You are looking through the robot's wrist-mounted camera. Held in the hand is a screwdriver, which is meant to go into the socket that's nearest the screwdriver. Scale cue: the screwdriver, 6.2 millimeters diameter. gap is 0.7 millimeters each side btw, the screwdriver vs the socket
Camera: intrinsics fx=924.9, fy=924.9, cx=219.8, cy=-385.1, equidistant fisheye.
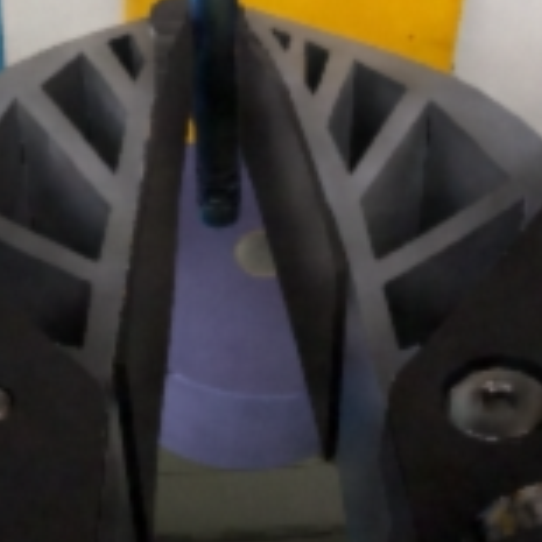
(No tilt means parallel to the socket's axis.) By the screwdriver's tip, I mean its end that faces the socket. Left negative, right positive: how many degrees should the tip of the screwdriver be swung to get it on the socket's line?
-5°

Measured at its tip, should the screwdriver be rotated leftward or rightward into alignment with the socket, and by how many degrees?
Leftward, 5°

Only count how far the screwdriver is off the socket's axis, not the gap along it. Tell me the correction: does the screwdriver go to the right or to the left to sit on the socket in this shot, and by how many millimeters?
To the right, 7.1 millimeters

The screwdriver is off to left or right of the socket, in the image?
Left

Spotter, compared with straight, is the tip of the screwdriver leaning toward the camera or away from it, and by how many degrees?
Toward the camera, 10°

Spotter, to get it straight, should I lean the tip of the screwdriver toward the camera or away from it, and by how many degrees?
Away from the camera, 10°
